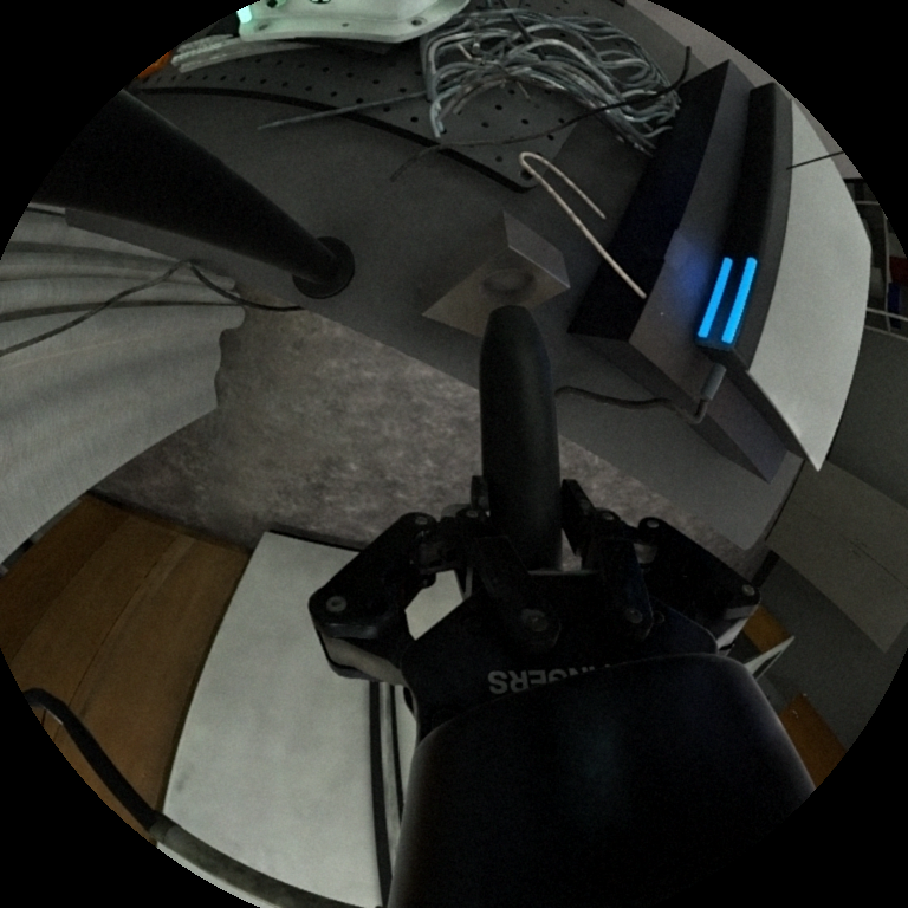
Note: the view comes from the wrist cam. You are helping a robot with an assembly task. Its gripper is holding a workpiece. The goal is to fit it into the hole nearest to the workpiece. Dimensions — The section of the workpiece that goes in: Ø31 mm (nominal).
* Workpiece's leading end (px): (509, 314)
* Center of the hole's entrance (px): (508, 288)
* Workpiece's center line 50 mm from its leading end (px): (517, 399)
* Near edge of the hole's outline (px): (506, 268)
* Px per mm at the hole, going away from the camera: 1.1
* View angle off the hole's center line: 52 degrees
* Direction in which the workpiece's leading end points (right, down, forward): [-0.03, -0.99, 0.12]
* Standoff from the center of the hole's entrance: 13.3 mm
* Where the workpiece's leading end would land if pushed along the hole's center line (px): (507, 296)
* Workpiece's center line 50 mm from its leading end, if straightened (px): (517, 397)

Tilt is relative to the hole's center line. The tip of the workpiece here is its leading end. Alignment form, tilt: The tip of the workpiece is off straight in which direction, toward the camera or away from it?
The tip is off straight by 4° toward the camera.

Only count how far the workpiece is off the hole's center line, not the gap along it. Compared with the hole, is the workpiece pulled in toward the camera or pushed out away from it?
Pushed out

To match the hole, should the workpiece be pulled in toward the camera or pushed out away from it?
Pulled in
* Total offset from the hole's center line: 7.6 mm
